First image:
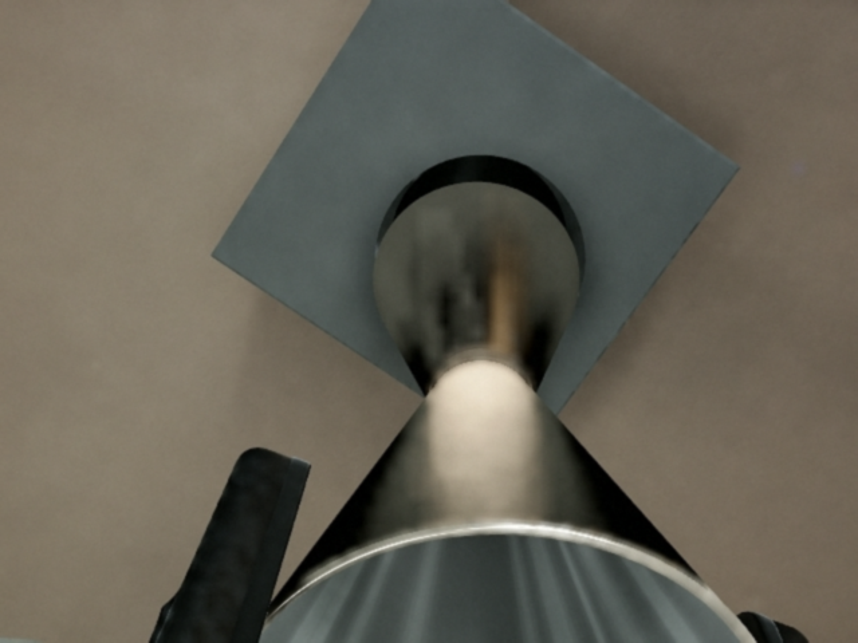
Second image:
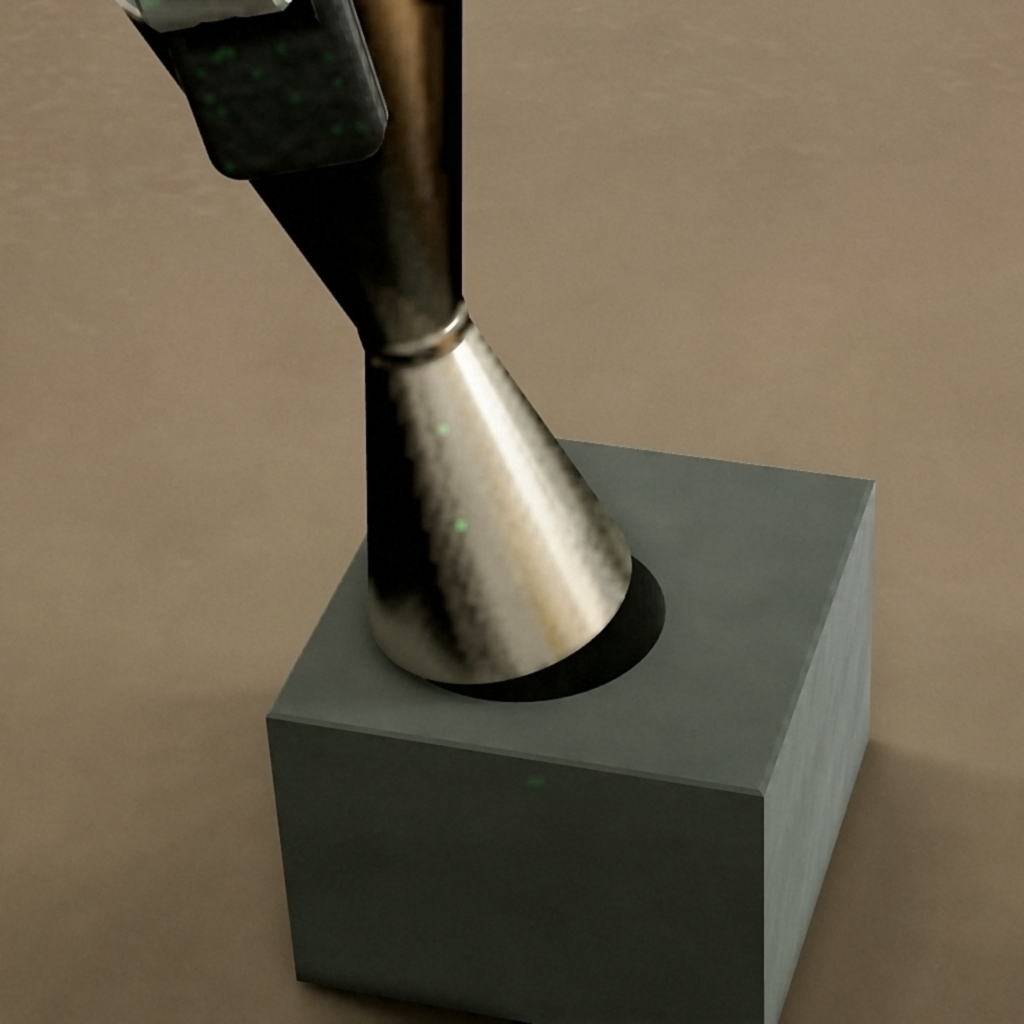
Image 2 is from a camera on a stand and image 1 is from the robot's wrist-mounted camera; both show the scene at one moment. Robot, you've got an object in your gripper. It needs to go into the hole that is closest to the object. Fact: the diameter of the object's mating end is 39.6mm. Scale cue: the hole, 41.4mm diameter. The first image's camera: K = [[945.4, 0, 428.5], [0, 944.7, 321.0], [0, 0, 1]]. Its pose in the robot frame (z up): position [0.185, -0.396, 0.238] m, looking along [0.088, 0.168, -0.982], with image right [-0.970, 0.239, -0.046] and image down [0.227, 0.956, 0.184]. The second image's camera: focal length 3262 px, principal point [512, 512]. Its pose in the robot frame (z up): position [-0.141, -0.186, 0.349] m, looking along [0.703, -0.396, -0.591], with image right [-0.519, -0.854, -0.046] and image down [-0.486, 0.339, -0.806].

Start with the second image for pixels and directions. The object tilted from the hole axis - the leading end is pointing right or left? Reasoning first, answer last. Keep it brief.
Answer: Leading end at [500, 589]
50 mm back along its center line: [413, 325]
If it were straight, that would be at [482, 301]
The difference has a component of 70.0 px left
At about 7.3 px/mm, that's 70.0 / 7.3 = 9.6 mm
Its rear end leans asin(9.6 / 50) = 11° that way, so its leading end points right
Final answer: right

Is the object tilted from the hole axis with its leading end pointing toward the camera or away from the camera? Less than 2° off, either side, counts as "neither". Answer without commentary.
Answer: away
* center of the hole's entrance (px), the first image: [479, 261]
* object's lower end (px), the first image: [475, 281]
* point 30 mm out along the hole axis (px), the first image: [480, 283]
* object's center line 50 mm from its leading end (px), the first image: [480, 400]
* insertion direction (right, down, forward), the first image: [0.05, -0.18, 0.98]
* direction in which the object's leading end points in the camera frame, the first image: [0.03, -0.38, 0.92]
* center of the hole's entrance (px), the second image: [525, 612]
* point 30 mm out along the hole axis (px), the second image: [515, 446]
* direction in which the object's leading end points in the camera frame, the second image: [0.23, 0.74, 0.63]
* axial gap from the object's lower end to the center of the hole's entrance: 4.7 mm
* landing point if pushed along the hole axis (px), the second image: [501, 614]
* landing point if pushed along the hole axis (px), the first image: [475, 278]
